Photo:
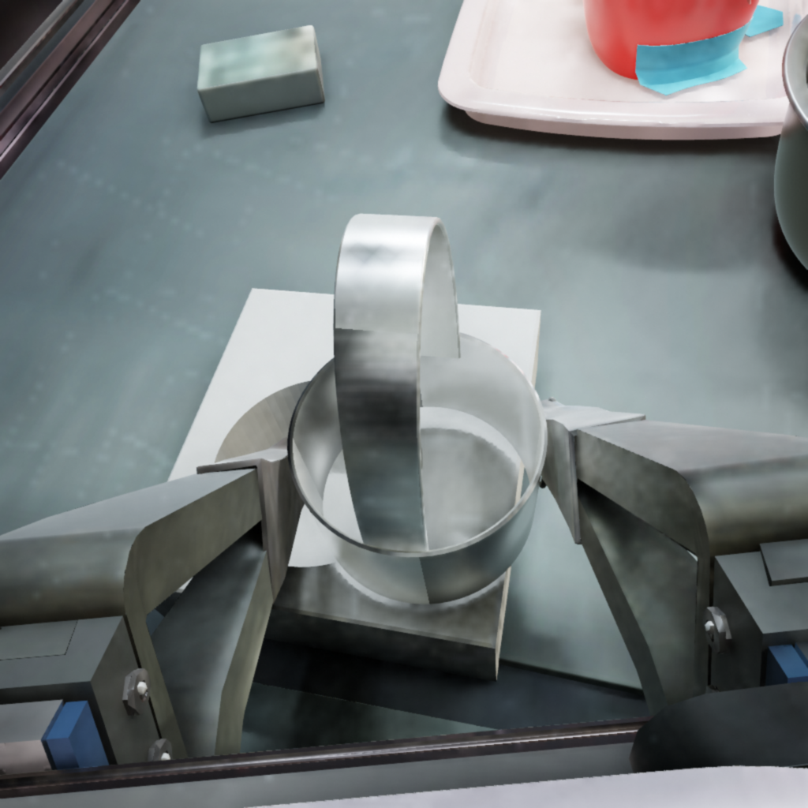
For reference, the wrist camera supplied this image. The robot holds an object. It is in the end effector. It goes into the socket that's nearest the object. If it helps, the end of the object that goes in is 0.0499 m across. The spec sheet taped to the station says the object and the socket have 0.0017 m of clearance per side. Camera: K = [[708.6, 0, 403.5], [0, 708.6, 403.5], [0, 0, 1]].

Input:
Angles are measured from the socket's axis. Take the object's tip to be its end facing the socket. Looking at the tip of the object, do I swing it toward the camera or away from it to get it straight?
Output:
Toward

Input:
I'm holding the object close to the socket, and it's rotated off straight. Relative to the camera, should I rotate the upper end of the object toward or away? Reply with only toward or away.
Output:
away

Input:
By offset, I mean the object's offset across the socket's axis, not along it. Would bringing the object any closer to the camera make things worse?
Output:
Yes

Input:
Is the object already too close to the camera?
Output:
Yes

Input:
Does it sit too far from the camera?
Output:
No.

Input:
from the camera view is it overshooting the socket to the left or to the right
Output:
to the right
